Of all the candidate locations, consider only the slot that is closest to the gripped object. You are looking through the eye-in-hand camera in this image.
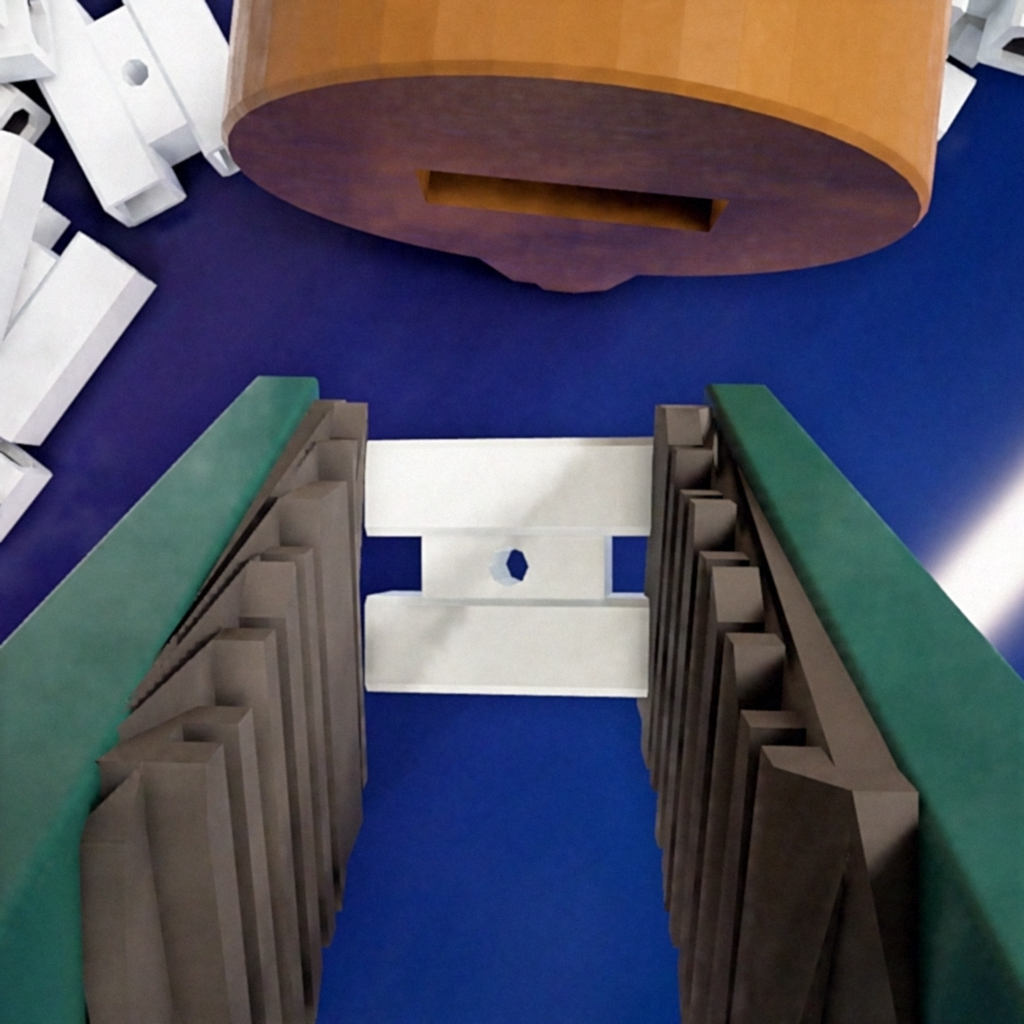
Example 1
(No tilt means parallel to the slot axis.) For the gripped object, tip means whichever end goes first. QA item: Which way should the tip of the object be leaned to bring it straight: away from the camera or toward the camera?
The tip should be leaned 2° toward the camera.
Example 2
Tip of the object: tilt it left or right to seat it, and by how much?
Right by 6°
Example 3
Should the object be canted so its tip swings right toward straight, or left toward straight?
Right
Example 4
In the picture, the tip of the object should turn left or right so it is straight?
right
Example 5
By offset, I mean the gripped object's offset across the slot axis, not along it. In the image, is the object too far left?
Yes
